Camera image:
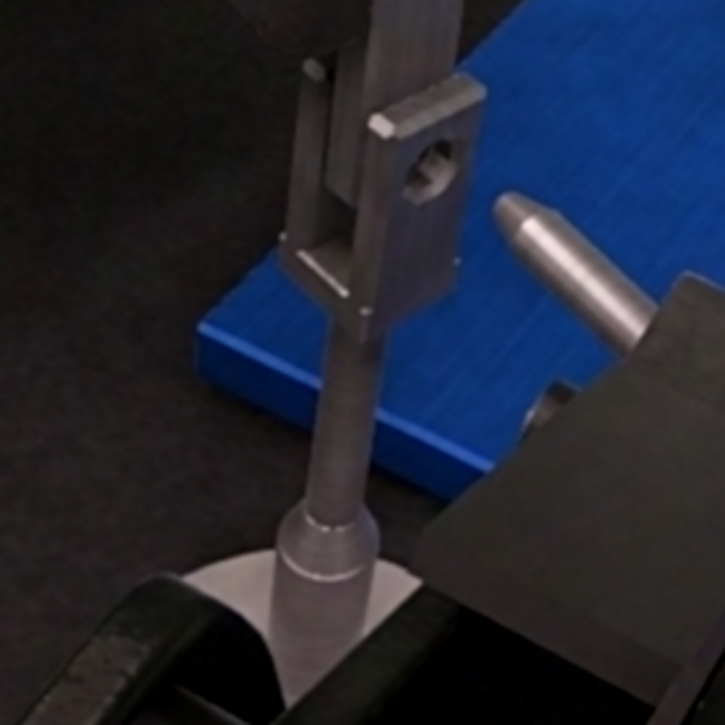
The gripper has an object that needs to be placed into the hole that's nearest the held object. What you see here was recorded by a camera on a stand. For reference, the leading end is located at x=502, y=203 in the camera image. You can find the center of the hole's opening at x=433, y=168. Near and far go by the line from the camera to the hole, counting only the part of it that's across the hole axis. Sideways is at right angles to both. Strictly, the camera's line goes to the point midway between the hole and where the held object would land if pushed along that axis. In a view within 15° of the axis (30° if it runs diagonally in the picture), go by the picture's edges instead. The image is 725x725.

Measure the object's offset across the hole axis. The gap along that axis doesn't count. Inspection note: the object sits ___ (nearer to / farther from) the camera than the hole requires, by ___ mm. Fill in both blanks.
Nearer to, 6.5 mm
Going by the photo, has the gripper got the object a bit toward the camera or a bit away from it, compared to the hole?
A bit toward the camera, 6.5 mm.
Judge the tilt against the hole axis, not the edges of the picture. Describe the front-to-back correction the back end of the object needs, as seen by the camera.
Leaning away from the camera
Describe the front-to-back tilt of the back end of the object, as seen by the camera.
Leaning toward the camera
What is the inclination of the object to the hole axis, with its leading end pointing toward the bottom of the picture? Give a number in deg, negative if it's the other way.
-3
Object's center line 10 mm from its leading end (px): x=579, y=276
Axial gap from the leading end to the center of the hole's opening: 11.2 mm
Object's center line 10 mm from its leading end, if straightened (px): x=586, y=272
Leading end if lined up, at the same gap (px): x=518, y=239
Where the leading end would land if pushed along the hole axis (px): x=416, y=131
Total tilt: 4 deg
